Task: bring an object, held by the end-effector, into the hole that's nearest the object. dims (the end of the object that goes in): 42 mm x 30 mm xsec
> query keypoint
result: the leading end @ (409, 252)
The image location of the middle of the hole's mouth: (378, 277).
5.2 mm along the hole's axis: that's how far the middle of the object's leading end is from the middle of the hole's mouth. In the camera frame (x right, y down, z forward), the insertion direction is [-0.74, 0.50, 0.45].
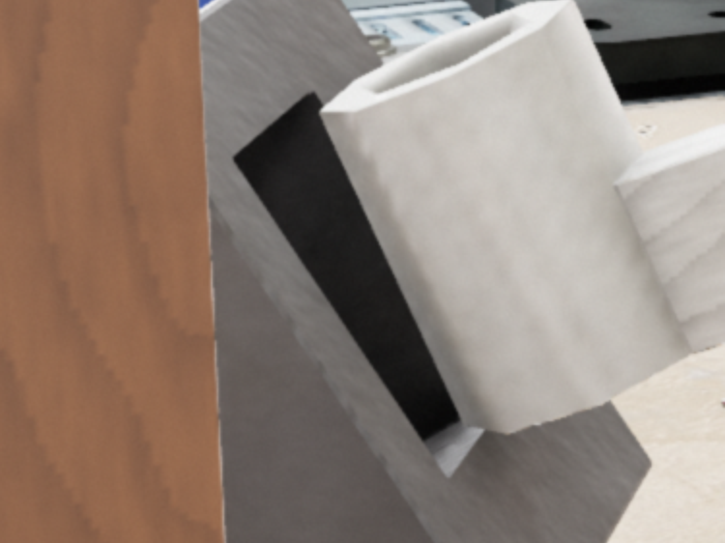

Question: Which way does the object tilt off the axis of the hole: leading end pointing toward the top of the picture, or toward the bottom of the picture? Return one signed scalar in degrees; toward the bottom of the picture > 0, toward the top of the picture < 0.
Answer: -11
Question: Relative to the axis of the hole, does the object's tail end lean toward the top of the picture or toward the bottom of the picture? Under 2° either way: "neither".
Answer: down
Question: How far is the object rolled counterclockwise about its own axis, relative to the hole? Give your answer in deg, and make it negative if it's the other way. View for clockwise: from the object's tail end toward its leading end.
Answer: 1
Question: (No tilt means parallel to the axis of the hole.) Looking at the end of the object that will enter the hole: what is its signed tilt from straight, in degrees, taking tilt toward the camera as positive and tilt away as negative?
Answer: -5°
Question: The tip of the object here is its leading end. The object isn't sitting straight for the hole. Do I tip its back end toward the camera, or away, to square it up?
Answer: Away
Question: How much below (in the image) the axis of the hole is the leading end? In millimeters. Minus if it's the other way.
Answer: -1
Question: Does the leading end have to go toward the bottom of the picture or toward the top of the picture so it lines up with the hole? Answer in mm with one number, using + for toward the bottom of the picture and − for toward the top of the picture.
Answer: 1
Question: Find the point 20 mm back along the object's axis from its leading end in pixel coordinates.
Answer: (555, 201)
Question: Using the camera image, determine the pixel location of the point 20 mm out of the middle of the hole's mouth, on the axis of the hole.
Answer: (512, 196)
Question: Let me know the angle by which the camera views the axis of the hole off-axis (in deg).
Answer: 68
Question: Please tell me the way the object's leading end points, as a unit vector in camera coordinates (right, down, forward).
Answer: [-0.79, 0.31, 0.53]
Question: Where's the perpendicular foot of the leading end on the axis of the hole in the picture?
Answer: (412, 256)
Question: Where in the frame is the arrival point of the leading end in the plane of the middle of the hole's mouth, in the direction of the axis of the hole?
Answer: (374, 273)
